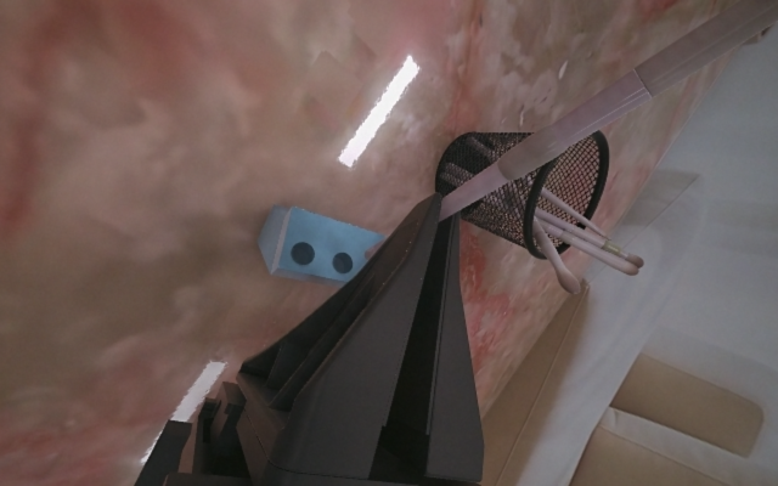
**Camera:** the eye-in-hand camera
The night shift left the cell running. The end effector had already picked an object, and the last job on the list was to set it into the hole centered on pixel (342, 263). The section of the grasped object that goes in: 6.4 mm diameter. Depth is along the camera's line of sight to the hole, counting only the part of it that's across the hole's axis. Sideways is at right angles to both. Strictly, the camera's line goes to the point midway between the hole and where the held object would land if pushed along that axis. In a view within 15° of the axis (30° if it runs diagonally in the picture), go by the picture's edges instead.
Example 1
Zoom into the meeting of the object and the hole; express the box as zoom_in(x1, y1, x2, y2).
zoom_in(290, 200, 420, 330)
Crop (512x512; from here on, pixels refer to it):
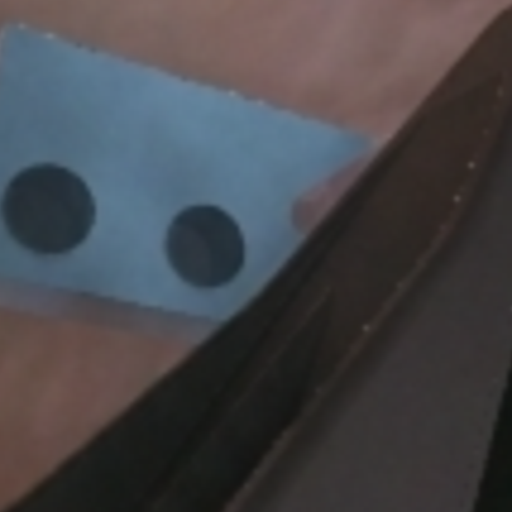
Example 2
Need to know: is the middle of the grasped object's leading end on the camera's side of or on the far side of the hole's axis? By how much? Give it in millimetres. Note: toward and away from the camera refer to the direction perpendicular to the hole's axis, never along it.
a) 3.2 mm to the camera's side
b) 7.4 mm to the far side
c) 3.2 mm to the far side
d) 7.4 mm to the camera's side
b
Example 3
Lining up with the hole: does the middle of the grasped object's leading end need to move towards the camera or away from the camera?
Towards
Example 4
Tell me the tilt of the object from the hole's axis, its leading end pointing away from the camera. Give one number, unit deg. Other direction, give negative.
-5
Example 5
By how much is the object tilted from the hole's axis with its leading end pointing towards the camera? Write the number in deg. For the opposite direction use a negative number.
5
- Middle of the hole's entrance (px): [205, 246]
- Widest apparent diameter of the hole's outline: 86 px
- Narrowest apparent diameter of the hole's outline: 78 px
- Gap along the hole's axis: 12.9 mm
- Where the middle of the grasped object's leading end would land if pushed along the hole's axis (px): [258, 242]
